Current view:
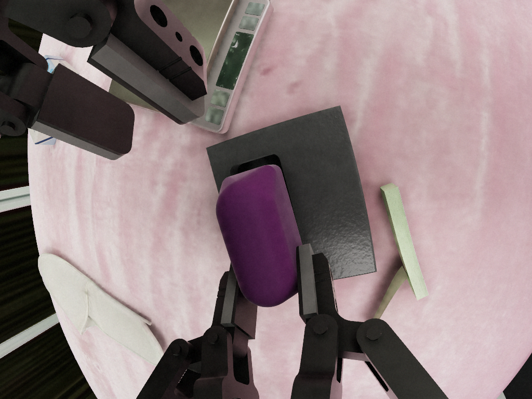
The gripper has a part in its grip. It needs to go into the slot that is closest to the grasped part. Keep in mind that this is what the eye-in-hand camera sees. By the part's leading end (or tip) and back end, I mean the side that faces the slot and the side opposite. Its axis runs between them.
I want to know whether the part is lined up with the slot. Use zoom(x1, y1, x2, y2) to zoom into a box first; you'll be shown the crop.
zoom(190, 130, 420, 360)
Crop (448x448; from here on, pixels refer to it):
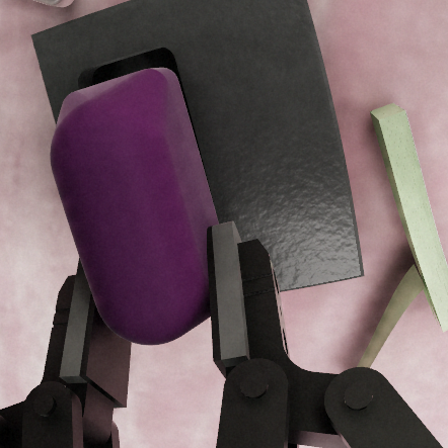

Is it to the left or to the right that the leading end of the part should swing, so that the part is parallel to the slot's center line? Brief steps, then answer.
Leading end at x=158, y=188
30 mm back along its center line: x=131, y=223
If it were straight, that would be at x=123, y=226
The difference has a component of 7.6 px to the right
At about 4.35 px/mm, that's 7.6 / 4.35 = 1.7 mm
Its back end leans asin(1.7 / 30) = 3° that way, so its leading end points to the left
Answer: right

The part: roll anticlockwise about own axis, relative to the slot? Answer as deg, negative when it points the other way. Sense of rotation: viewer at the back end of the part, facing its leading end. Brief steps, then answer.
Across its leading end, its midline runs from x=126, y=77 to x=189, y=290
Matched to the slot, that would run from x=128, y=77 to x=187, y=290
So it's rolled about 1° anticlockwise
Answer: 1

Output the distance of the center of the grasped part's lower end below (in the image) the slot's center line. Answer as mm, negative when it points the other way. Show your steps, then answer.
Leading end at x=158, y=188, slot at x=151, y=168
Gap along the axis ≈ 8.1 mm
Pushed straight in, it lands at x=166, y=181
Its miss has a component of 12.1 px toward the bottom of the picture
Scale that way ≈ 3.29 px/mm
Offset = 12.1 / 3.29 = 3.7 mm
Answer: 3.7

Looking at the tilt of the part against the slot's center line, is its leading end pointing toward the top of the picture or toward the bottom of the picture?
down

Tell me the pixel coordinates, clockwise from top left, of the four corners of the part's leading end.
x=80, y=91, x=174, y=63, x=234, y=281, x=145, y=298

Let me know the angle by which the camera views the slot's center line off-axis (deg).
21°

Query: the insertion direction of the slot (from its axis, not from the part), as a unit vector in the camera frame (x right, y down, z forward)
[0.28, -0.18, 0.94]

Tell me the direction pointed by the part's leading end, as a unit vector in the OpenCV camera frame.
[0.22, -0.15, 0.96]

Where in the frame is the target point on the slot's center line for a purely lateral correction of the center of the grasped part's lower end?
x=143, y=175

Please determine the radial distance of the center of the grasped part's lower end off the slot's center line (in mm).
5.7 mm
